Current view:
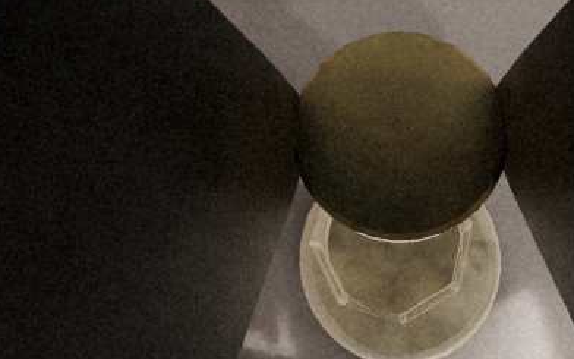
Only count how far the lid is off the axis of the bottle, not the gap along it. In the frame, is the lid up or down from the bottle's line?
It's up from the line in the frame.

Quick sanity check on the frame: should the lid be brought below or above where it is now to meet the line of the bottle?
Below

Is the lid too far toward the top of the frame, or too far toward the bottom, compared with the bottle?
Too far toward the top

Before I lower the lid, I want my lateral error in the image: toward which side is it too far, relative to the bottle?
The right.

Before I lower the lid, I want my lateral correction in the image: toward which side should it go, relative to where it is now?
The left.

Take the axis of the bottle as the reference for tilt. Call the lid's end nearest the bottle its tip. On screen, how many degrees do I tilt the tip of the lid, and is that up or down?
7°, down

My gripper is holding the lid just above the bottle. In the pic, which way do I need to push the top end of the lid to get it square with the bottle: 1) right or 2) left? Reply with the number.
2
